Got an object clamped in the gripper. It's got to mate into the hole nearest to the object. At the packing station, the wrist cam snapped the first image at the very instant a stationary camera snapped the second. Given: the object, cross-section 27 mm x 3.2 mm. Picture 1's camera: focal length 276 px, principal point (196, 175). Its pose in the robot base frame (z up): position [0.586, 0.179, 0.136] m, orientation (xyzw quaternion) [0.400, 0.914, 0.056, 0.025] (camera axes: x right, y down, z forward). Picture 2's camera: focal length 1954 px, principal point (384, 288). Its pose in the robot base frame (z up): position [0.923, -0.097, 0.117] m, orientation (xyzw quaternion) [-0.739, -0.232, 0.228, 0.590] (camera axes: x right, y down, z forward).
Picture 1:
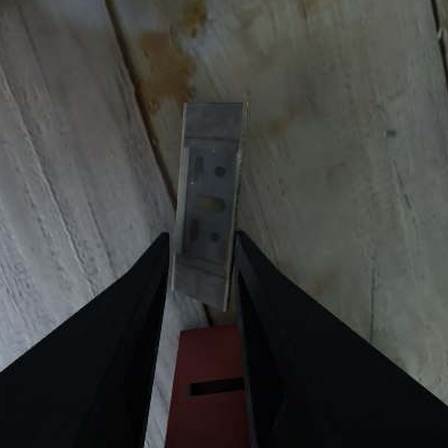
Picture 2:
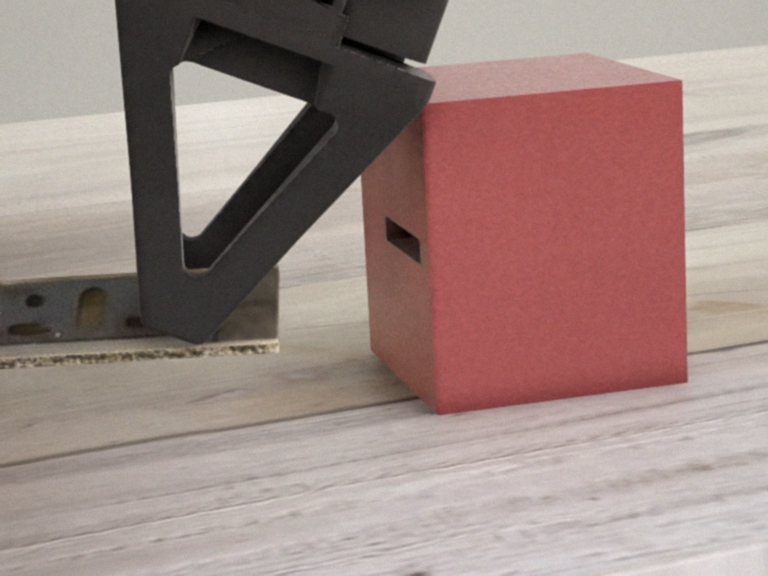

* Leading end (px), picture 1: (198, 299)
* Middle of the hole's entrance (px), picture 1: (226, 385)
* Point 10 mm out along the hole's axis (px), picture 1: (222, 362)
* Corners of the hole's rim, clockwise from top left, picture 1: (190, 383), (261, 374), (264, 387), (189, 396)
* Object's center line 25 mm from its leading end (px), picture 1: (203, 242)
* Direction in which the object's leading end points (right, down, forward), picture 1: [-0.08, 0.99, 0.13]
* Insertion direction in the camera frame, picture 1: [0.17, 0.98, 0.12]
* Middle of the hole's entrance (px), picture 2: (402, 239)
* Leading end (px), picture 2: (278, 307)
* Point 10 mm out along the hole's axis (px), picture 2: (360, 244)
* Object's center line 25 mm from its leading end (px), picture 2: (168, 313)
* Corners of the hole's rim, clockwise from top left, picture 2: (385, 215), (419, 239), (420, 264), (386, 239)
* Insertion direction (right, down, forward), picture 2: [0.96, -0.11, 0.24]
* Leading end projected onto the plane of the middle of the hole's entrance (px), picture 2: (411, 291)
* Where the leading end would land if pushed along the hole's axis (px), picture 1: (210, 364)

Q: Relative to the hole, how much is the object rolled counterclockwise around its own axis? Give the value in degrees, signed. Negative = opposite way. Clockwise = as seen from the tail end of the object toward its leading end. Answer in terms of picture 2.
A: -28

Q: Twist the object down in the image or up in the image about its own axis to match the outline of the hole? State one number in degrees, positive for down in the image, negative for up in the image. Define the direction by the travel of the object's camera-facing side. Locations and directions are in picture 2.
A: -28

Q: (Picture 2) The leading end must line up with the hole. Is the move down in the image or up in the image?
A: Up

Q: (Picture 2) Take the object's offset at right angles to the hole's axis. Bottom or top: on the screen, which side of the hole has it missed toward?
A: bottom

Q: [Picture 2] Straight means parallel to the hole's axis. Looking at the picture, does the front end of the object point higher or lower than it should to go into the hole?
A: lower

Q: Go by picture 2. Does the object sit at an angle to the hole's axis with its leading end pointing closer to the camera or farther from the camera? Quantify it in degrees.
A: 14 deg closer

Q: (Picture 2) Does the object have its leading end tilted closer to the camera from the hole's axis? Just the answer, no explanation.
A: Yes

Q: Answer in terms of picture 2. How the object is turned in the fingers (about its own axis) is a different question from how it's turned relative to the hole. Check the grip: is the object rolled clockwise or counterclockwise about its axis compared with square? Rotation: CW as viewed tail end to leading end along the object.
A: Clockwise

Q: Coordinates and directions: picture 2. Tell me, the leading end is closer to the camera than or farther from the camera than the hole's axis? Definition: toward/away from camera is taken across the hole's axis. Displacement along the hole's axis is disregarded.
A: Closer

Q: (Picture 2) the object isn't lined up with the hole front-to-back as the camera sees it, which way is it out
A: forward, toward the camera

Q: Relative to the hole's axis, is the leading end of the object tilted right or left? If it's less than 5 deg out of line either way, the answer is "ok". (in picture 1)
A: Left

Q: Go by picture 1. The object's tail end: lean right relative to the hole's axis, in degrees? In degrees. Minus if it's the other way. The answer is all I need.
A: 14
